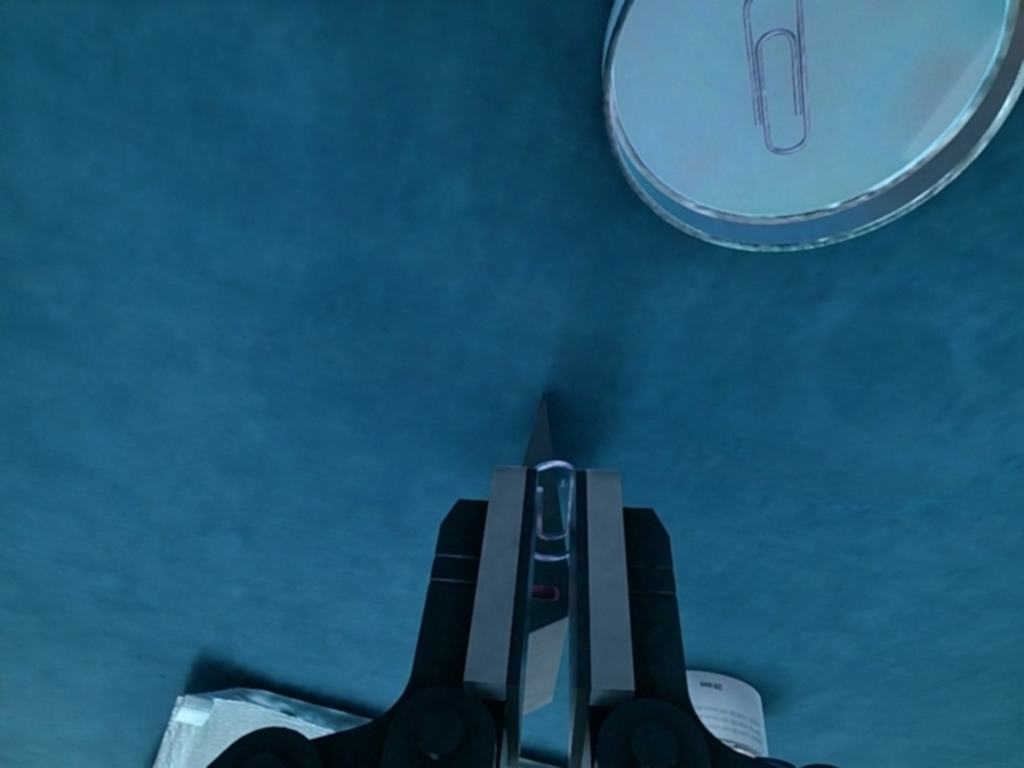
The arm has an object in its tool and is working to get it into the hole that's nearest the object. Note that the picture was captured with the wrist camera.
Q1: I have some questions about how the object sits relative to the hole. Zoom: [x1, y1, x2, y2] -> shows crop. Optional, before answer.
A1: [440, 450, 610, 620]
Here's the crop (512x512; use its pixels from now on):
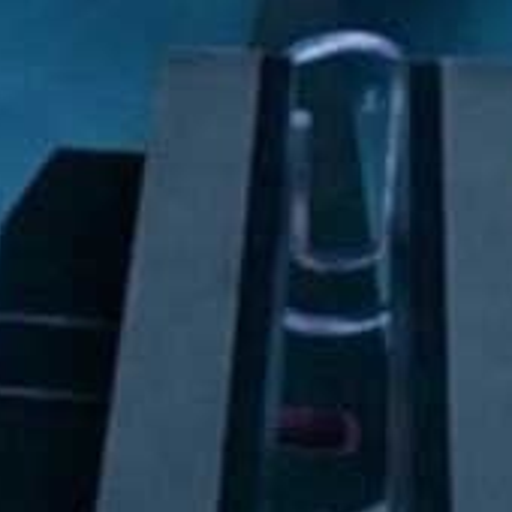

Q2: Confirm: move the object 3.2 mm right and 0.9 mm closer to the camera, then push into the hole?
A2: Not yet. That move goes the wrong way. Tilt the object's rear end 3 degrees right, pivoting on its leading end. Twist it 9 degrees clockwise, as seen from its rear end. Move the object 3.2 mm left and 0.9 mm closer to the camera. Then guide it straight in.

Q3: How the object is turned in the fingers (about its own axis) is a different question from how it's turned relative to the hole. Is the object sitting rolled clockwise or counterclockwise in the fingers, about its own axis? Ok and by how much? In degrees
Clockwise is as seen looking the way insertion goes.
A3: 8 degrees counterclockwise
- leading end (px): x=337, y=329
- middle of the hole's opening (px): x=270, y=426
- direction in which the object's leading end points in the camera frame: [0.01, 0.68, 0.73]
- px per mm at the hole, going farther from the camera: 14.6
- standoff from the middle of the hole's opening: 11.1 mm
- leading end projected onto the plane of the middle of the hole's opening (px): x=323, y=421
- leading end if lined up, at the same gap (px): x=280, y=335
